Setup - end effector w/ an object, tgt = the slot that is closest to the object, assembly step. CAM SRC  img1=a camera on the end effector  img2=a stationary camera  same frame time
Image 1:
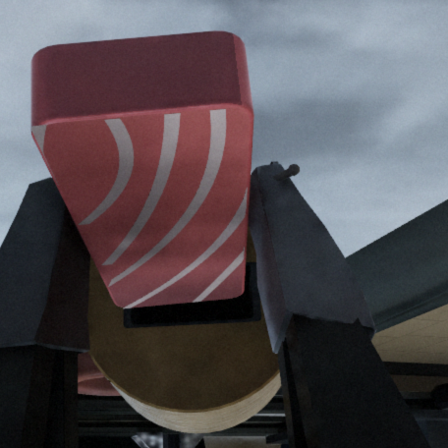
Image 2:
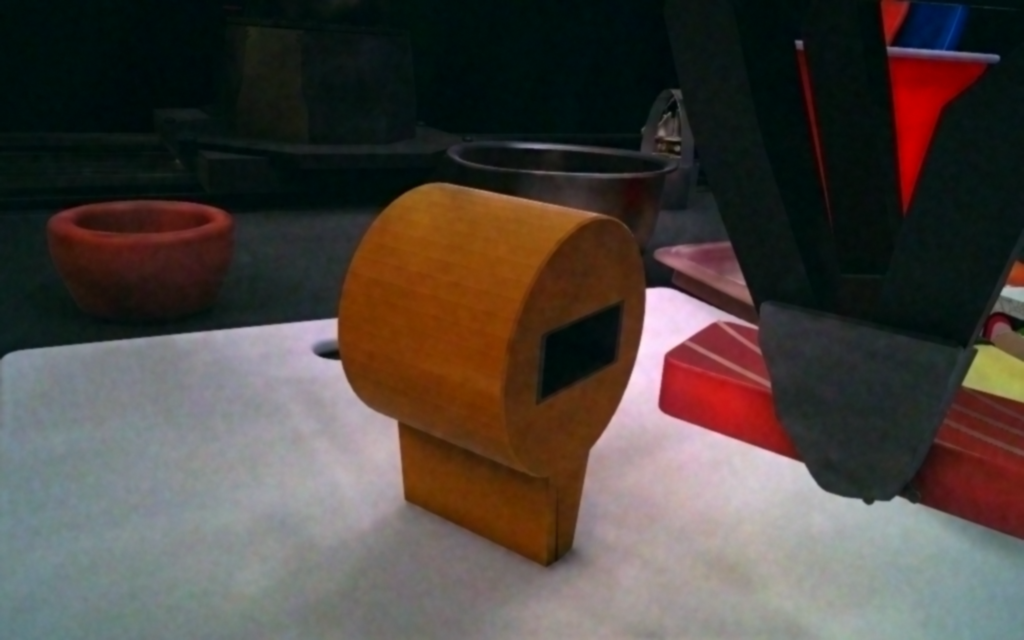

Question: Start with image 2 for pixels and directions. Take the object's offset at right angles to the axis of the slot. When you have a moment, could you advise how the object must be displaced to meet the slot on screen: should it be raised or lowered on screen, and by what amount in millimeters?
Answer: Lowered, 4 mm
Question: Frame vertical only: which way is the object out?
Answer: Toward the top
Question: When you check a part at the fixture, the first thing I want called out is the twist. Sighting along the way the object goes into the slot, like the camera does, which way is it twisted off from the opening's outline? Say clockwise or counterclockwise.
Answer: counterclockwise
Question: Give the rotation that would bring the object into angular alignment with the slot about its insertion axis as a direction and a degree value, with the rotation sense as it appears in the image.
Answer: clockwise 3 deg
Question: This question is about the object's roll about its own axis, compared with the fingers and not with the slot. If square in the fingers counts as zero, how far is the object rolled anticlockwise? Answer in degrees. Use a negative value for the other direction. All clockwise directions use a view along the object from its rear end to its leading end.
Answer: +2
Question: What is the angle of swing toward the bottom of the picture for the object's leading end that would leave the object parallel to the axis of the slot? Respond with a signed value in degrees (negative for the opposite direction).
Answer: +1
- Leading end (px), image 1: x=178, y=279
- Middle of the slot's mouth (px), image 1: x=191, y=294
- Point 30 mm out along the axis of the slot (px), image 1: x=183, y=252
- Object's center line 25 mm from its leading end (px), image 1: x=169, y=235
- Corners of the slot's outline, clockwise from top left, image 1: x=130, y=271, x=250, y=265, x=253, y=318, x=130, y=324
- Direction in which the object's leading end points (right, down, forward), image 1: [0.02, 0.37, 0.93]
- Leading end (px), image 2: x=685, y=361
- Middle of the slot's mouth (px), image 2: x=582, y=349
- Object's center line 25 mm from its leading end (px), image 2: x=816, y=402
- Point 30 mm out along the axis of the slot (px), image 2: x=721, y=391
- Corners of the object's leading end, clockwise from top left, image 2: x=659, y=355, x=716, y=318, x=708, y=366, x=652, y=408
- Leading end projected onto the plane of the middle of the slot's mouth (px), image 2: x=588, y=333
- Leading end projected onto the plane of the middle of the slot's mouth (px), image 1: x=184, y=307
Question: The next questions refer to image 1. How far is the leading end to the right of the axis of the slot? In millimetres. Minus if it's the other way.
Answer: -2
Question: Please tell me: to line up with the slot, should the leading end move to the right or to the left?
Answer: Right
